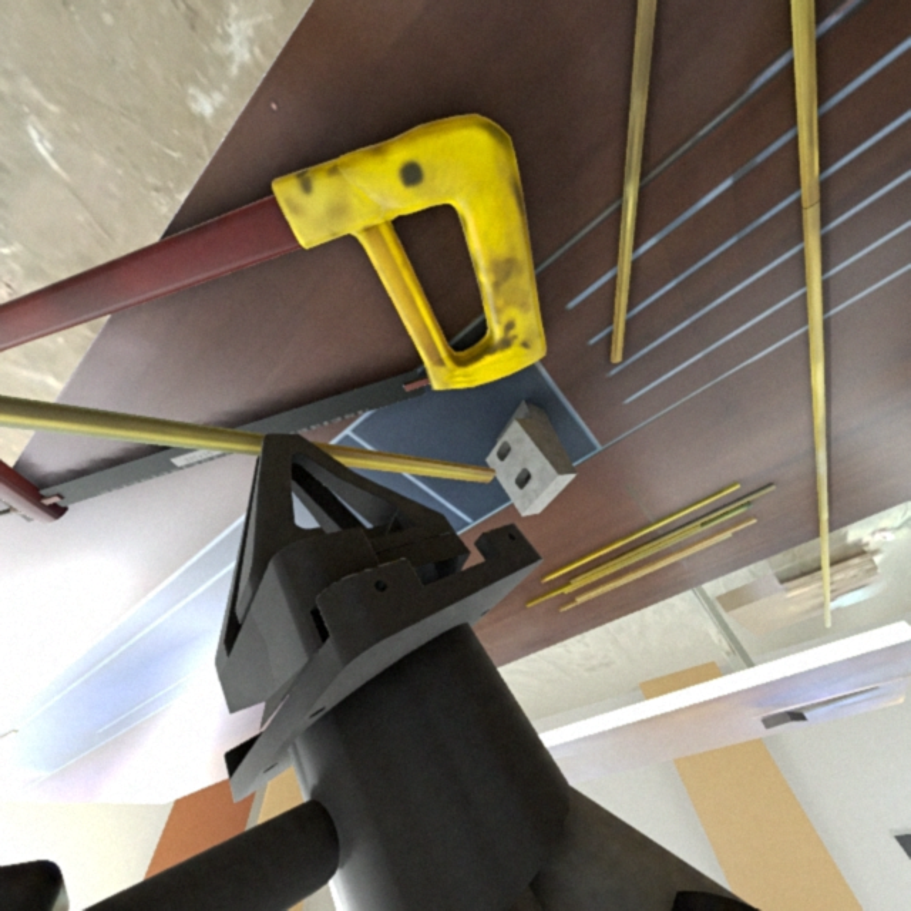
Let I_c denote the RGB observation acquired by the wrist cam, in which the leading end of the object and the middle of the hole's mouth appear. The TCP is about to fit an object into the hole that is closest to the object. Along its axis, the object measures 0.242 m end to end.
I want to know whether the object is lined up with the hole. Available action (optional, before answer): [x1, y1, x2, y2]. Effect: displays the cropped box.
[420, 390, 570, 540]
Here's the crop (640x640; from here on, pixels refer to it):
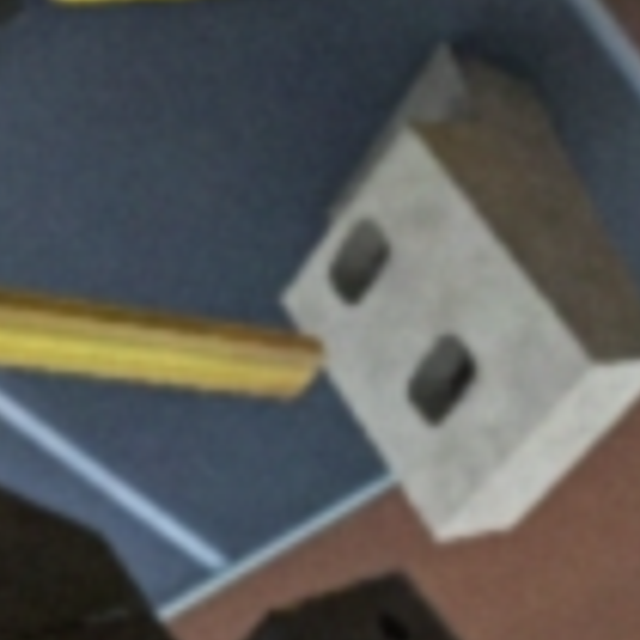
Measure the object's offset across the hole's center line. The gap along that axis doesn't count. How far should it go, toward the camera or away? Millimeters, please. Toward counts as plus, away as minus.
-3 mm
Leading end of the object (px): [304, 367]
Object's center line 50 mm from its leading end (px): [20, 330]
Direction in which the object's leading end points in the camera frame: [0.79, 0.13, 0.61]
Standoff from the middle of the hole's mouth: 33 mm
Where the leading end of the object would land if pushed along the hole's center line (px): [454, 356]
